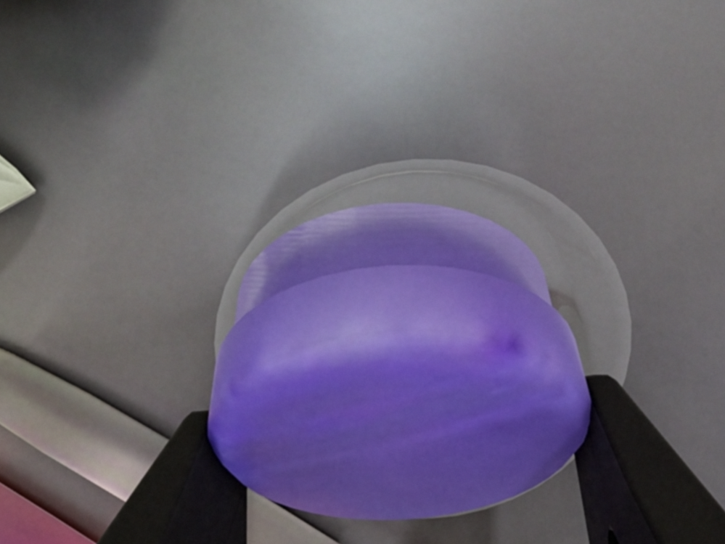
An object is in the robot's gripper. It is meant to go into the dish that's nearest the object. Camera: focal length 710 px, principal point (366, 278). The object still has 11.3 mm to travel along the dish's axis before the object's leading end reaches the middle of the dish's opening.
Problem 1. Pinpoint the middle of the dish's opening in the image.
(421, 360)
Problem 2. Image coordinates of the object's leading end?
(391, 312)
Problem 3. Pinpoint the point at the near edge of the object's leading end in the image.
(378, 201)
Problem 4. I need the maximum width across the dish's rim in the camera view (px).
391 px
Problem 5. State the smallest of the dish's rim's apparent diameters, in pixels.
335 px
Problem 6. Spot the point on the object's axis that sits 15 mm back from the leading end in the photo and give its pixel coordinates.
(397, 421)
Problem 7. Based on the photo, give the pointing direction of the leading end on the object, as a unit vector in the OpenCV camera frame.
[-0.02, -0.76, 0.65]
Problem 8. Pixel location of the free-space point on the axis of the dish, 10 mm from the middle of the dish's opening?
(426, 399)
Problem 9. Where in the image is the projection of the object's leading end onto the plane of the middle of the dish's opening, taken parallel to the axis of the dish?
(390, 273)
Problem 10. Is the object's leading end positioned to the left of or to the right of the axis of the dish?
left
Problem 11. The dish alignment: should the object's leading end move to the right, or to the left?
right
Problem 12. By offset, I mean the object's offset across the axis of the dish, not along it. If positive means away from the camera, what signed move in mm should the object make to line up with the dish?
+14.2 mm
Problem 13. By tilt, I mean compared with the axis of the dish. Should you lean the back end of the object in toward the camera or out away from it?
toward
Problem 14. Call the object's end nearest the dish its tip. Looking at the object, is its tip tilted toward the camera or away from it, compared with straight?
toward
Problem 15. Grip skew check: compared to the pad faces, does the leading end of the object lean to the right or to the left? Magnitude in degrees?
0°
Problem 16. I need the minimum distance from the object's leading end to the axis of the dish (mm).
14.6 mm
